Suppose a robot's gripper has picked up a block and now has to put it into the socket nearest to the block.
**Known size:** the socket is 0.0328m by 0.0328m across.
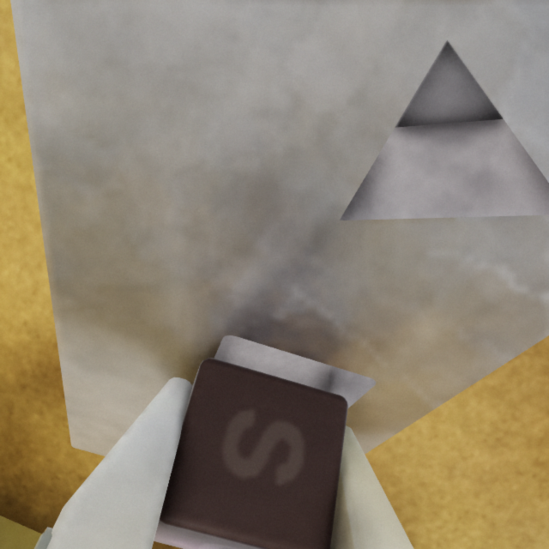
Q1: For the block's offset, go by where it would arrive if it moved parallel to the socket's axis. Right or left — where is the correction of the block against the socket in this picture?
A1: Right
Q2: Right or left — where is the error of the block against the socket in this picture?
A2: Left
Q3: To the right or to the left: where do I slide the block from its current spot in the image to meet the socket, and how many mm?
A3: To the right, 3.7 mm
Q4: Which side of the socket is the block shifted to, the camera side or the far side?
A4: The far side, 4.1 mm.
